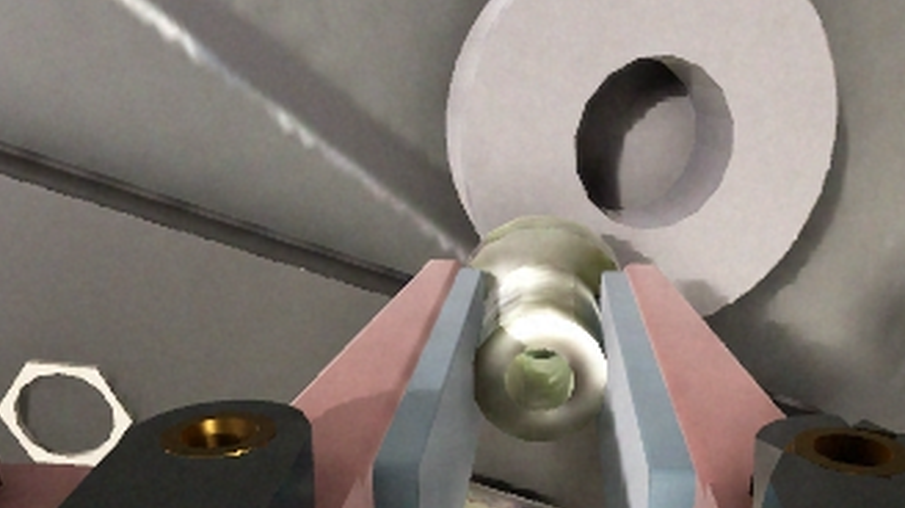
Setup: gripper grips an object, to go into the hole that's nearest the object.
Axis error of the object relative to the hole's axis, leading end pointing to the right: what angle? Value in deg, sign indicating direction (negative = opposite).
11.4
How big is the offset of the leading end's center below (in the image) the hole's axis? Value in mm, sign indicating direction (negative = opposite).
19
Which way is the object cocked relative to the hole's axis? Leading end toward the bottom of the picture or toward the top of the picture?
up
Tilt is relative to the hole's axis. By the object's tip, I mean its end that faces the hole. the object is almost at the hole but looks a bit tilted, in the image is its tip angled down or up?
its tip is angled up.
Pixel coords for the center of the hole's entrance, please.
(655, 146)
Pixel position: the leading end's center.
(542, 298)
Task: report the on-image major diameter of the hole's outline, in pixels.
178
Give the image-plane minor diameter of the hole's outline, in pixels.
154
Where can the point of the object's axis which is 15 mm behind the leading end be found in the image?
(541, 339)
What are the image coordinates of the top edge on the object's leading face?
(543, 213)
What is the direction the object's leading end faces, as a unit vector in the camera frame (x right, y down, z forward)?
[0.03, -0.50, 0.86]
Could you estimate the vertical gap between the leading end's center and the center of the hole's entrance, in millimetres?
14
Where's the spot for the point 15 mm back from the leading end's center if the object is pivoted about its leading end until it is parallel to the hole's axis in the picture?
(565, 331)
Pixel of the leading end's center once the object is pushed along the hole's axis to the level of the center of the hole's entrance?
(525, 274)
